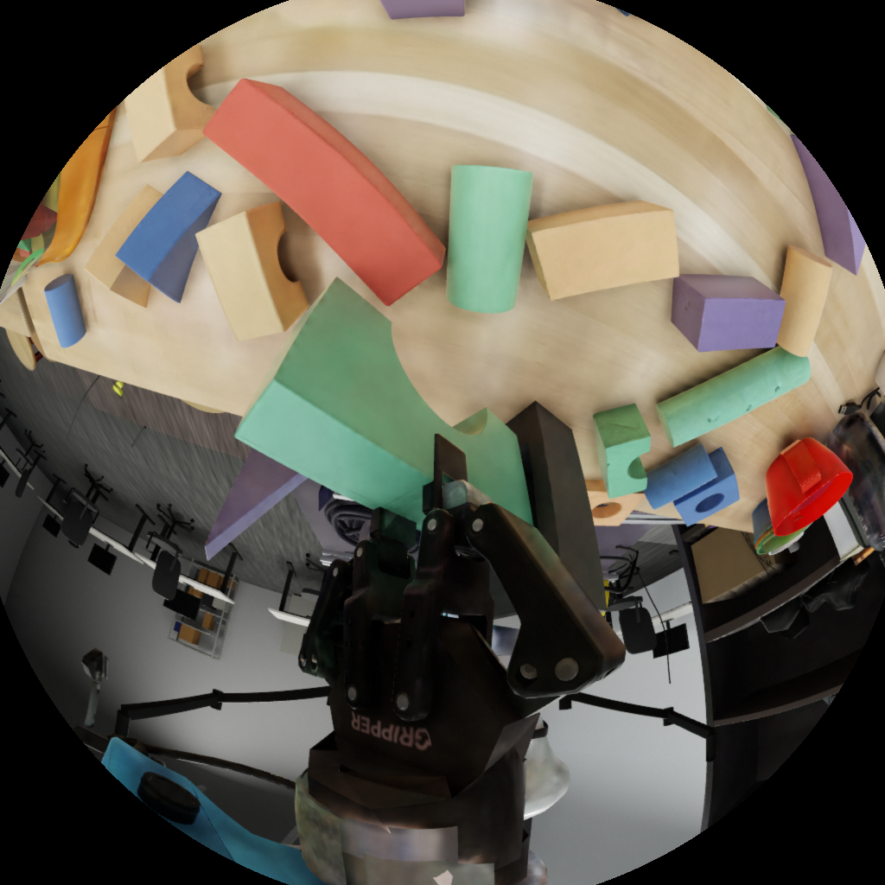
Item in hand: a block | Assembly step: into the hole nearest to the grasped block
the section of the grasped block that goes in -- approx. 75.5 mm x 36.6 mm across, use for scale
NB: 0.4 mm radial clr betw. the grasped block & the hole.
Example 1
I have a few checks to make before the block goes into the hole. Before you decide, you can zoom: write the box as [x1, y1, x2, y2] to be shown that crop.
[220, 200, 680, 660]
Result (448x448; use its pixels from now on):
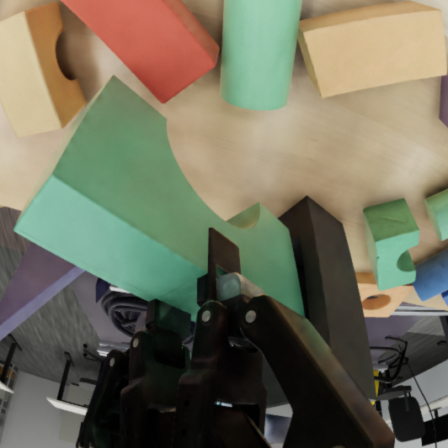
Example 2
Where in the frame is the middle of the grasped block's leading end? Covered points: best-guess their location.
(274, 285)
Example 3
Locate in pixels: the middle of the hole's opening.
(284, 291)
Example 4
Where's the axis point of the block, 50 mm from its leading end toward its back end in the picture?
(225, 252)
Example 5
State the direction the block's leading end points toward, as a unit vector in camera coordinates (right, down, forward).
[0.66, 0.47, 0.59]
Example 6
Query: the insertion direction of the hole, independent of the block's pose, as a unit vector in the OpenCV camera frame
[0.80, 0.45, 0.39]
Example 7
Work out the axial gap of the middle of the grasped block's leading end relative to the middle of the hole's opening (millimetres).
10.0 mm
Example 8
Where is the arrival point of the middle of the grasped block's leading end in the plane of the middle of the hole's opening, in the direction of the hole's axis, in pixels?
(284, 290)
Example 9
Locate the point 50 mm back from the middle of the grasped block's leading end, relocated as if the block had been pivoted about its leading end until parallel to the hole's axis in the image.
(212, 252)
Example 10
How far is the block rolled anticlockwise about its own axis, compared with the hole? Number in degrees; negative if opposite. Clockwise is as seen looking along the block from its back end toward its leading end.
1
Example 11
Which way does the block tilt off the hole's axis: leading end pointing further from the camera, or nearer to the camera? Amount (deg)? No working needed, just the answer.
further, 13°
